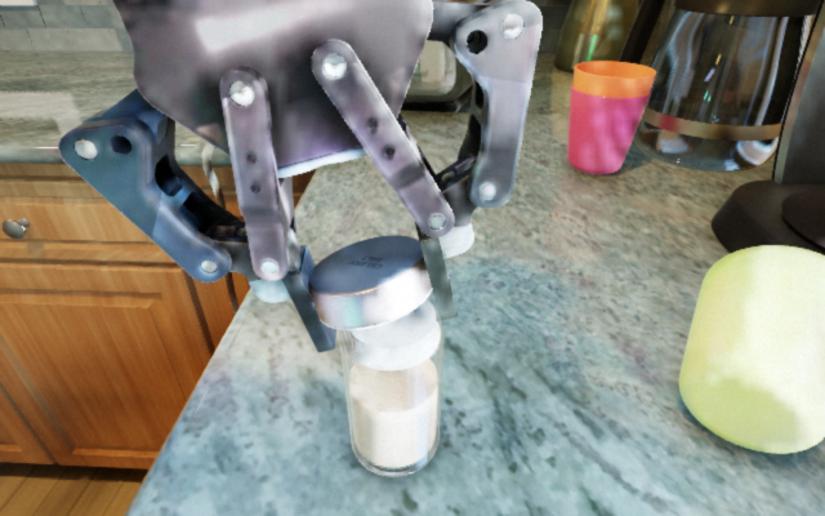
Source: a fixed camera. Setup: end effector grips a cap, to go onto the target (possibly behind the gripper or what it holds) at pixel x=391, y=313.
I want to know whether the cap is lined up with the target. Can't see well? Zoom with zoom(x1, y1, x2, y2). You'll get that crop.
zoom(250, 190, 510, 450)
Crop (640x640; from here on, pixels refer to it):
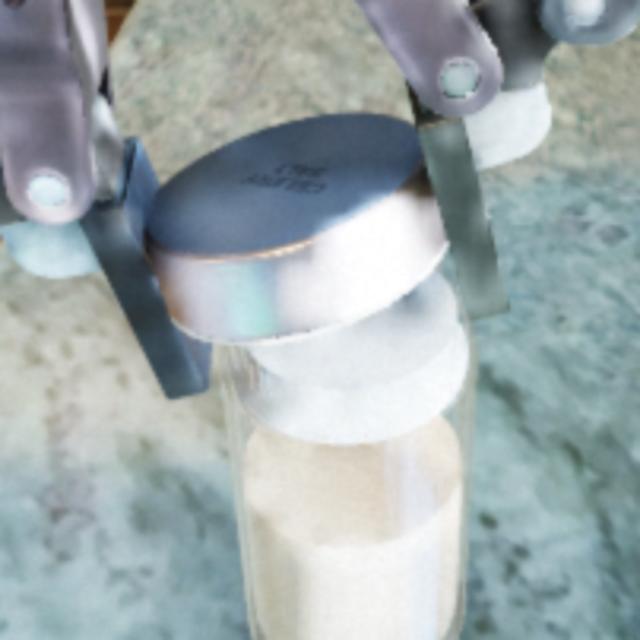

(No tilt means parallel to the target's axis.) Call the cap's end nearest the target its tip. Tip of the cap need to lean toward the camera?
No

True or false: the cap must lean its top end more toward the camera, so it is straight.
True

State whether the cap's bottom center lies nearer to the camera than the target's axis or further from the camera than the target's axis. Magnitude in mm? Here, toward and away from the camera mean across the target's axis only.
6 mm nearer
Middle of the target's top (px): (347, 304)
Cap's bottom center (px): (309, 258)
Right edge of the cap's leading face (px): (452, 222)
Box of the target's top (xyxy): [225, 232, 468, 390]
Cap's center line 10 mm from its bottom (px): (291, 203)
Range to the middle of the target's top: 19.5 cm
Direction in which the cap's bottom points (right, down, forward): [0.23, 0.87, 0.43]

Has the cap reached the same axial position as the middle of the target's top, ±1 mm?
No
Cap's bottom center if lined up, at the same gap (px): (344, 235)
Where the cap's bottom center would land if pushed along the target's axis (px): (313, 329)
